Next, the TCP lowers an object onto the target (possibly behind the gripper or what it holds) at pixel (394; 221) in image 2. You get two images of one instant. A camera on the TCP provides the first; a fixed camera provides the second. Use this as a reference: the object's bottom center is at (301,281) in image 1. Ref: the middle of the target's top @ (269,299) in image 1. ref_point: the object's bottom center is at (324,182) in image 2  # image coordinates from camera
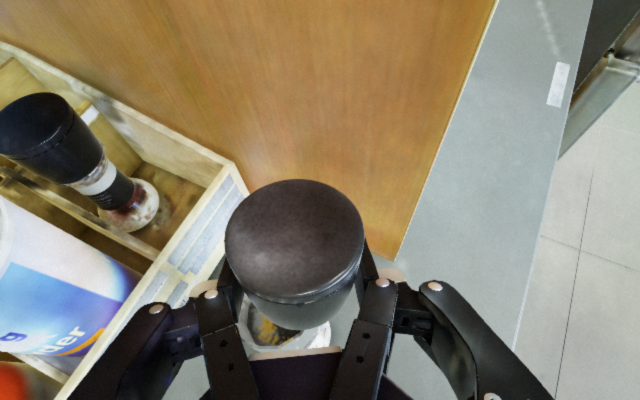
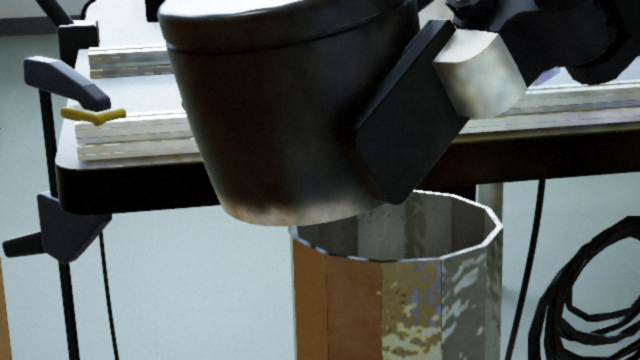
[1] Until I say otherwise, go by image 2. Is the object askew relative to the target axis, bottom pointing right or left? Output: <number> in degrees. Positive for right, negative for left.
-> 9.8

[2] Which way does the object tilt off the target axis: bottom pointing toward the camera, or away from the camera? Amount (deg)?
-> Away, 4.1 degrees

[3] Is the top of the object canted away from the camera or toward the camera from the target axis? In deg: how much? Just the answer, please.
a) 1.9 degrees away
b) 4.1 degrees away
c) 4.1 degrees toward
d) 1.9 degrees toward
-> c

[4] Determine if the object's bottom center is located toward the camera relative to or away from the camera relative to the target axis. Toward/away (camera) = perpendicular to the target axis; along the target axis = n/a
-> Away

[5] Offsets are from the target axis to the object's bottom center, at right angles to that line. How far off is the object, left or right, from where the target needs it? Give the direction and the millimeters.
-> 16.7 mm left

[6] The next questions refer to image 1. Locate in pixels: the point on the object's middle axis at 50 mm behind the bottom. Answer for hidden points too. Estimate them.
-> (293,228)

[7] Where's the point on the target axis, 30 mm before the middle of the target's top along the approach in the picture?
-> (256,285)

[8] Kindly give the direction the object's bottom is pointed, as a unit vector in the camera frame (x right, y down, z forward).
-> [0.02, 0.62, 0.78]

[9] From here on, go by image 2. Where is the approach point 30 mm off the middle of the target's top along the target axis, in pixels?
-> (394,97)

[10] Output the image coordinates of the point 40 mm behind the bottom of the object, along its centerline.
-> (290,23)

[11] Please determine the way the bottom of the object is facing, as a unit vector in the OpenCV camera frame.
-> [0.19, 0.91, 0.37]

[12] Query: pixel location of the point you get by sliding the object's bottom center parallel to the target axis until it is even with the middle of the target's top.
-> (324,208)

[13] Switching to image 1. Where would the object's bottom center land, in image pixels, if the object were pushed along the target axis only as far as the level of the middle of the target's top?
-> (302,285)
